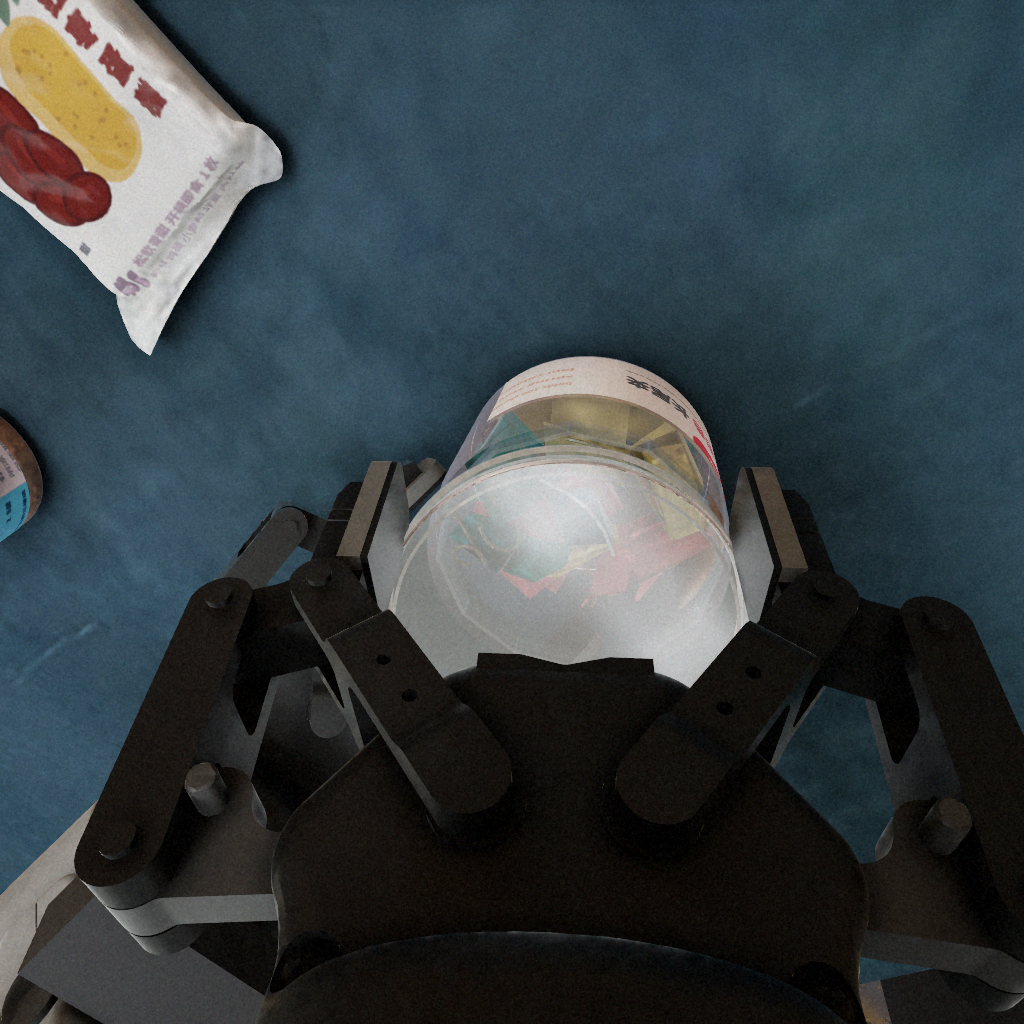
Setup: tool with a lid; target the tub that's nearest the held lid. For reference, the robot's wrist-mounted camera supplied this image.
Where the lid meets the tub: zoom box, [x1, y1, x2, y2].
[340, 350, 860, 870]
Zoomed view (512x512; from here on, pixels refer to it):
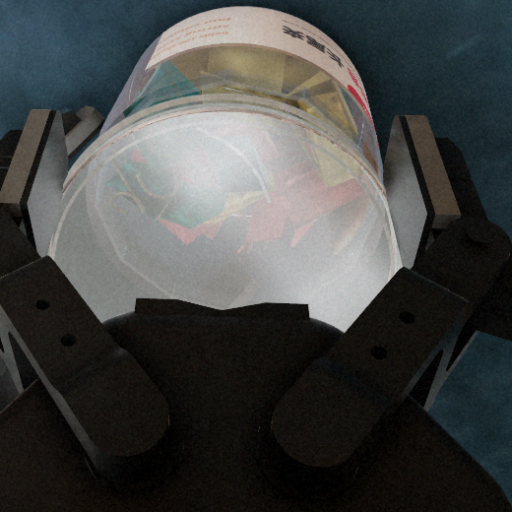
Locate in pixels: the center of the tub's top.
(231, 208)
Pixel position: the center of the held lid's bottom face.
(219, 260)
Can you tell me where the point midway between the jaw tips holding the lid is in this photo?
(223, 130)
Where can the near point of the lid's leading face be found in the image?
(239, 93)
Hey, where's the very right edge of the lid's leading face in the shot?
(393, 278)
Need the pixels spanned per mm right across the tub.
3.1
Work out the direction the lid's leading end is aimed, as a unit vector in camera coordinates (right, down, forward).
[0.05, -0.38, 0.92]
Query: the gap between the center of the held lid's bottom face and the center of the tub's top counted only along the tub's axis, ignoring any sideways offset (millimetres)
31.2 mm
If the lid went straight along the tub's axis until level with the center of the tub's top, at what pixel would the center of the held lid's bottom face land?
(228, 198)
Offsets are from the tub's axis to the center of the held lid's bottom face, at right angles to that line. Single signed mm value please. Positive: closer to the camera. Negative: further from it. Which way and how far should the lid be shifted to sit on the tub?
-3.6
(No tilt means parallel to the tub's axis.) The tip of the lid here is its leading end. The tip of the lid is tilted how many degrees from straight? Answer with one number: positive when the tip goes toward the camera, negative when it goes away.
-10°
